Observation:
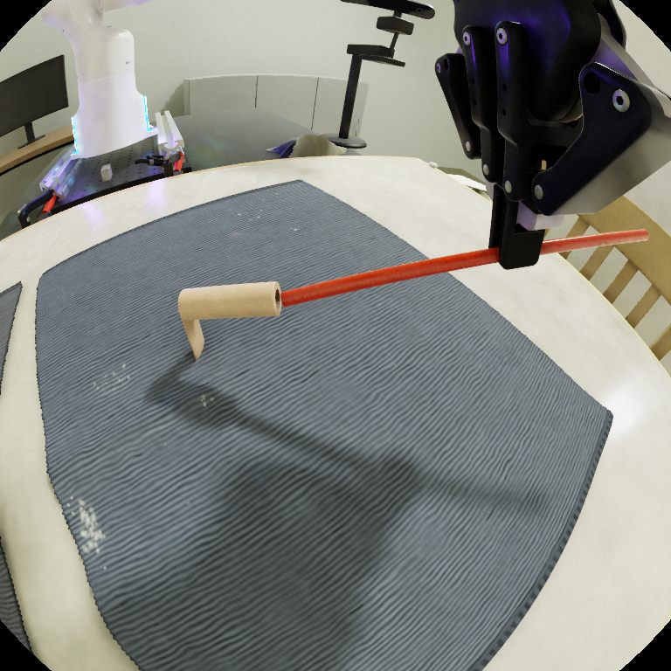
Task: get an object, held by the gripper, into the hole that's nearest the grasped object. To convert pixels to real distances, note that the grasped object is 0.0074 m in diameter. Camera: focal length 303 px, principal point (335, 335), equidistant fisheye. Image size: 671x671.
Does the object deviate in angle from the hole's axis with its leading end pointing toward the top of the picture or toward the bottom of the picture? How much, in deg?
Down, 11°
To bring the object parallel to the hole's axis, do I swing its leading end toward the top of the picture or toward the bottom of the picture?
Up
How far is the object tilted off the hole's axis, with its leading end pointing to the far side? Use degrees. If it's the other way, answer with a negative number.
3
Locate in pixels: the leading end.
(283, 299)
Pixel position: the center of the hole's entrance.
(277, 298)
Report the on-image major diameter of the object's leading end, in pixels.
16 px
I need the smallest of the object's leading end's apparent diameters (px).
4 px
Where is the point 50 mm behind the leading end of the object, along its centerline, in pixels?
(387, 275)
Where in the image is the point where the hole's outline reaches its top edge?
(277, 288)
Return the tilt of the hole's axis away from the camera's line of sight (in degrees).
76°
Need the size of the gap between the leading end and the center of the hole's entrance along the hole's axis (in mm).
2.6 mm
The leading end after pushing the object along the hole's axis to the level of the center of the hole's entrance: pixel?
(277, 300)
